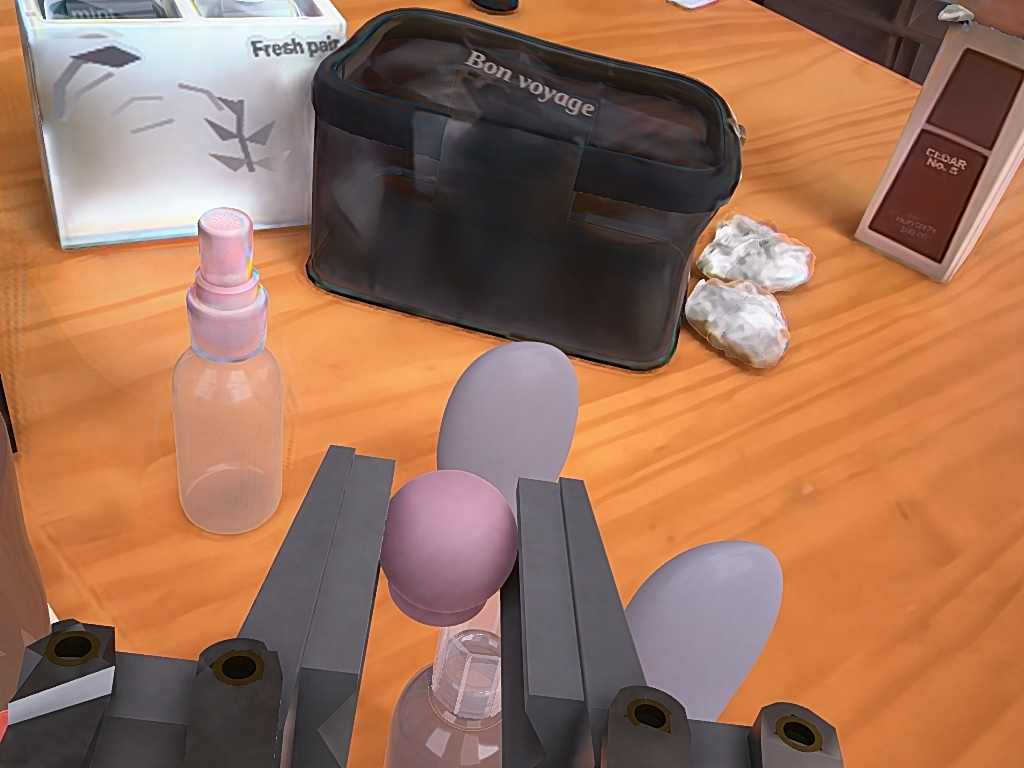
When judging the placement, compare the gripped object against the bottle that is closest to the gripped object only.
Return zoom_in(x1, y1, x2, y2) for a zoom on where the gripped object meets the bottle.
zoom_in(260, 400, 580, 720)
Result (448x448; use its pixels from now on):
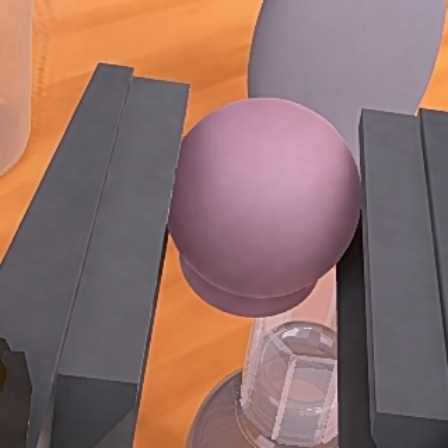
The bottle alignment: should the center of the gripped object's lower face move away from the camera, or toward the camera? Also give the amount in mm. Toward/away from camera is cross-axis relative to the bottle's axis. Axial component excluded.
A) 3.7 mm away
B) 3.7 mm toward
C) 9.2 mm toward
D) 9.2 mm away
A
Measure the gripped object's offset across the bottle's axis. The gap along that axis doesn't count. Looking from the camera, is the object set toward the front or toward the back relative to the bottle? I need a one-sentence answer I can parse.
It is set toward the front.
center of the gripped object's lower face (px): (250, 258)
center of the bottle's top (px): (318, 312)
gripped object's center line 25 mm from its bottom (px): (275, 134)
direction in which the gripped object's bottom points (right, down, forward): [-0.17, 0.74, 0.65]
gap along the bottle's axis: 13.6 mm
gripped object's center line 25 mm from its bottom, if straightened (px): (274, 132)
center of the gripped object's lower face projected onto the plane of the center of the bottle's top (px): (239, 317)
